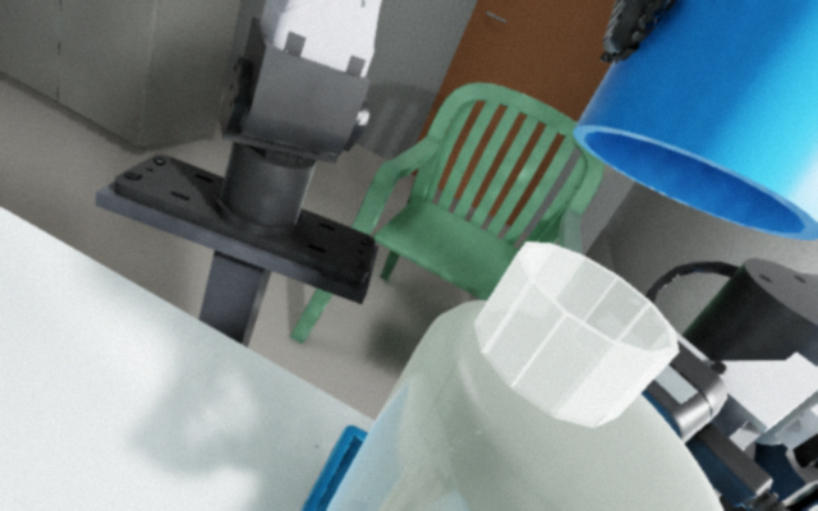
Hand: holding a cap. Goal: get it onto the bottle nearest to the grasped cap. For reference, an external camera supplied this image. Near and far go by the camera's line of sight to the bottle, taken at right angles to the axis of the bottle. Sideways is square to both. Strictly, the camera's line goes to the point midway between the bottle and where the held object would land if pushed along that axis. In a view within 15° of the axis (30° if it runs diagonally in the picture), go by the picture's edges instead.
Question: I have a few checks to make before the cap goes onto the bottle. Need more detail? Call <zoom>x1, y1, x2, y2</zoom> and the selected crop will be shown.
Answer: <zoom>318, 0, 818, 500</zoom>
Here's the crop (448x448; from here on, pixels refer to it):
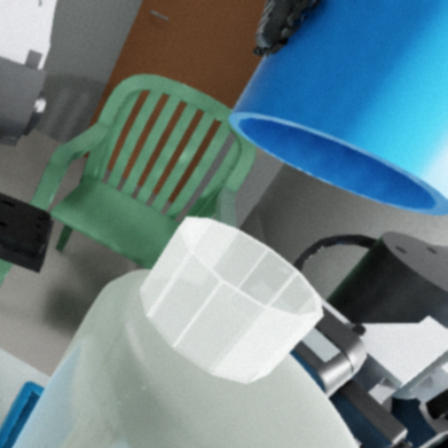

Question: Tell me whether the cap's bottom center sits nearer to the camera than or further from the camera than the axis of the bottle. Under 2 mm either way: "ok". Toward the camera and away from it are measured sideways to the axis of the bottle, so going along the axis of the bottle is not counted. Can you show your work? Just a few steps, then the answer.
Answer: Bottom at [326, 163], bottle at [249, 262]
Gap along the axis ≈ 23.6 mm
Pushed straight on, it lands at [250, 263]
Its miss has a component of 0.4 px nearer to the camera
Scale that way ≈ 1.68 px/mm
Offset = 0.4 / 1.68 = 0.2 mm
Final answer: ok

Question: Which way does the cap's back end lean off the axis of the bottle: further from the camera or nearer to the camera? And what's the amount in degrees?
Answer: 16 deg further

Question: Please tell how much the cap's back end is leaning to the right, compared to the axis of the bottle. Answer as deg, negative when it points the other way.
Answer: -5

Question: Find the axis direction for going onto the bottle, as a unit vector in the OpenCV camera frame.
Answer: [-0.39, 0.80, 0.47]

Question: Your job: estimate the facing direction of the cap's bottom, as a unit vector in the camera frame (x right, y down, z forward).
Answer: [-0.46, 0.87, 0.19]

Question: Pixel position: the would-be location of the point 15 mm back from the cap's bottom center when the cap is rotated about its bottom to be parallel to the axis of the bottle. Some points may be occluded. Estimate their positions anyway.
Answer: [387, 82]
